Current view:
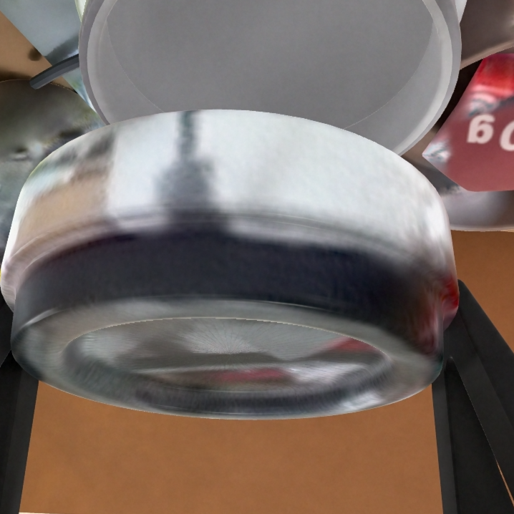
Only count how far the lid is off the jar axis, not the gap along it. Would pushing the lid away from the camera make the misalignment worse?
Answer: Yes

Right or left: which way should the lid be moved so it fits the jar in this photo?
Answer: right

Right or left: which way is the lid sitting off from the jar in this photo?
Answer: left
